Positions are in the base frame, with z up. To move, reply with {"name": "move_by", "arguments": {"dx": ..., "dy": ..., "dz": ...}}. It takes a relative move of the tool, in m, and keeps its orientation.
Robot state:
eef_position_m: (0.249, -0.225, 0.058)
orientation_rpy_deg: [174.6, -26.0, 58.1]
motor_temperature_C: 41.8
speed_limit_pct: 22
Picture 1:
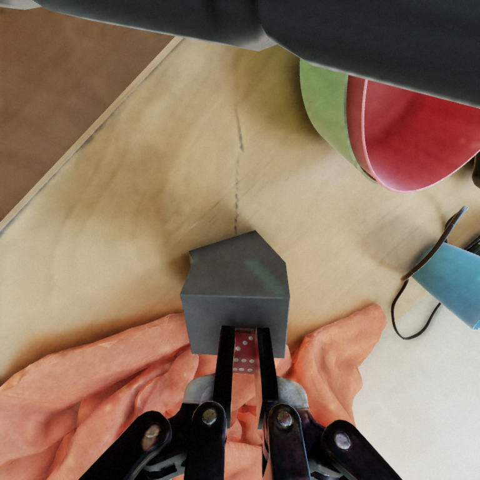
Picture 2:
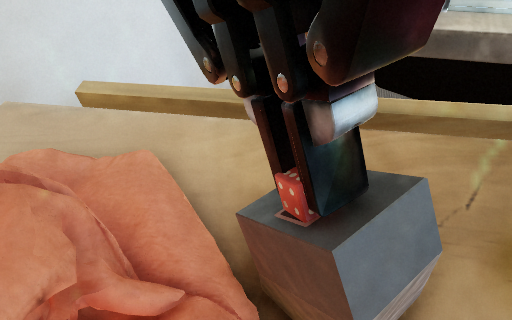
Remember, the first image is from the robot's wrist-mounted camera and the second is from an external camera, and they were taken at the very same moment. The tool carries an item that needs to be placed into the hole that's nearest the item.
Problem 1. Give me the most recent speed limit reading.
22%
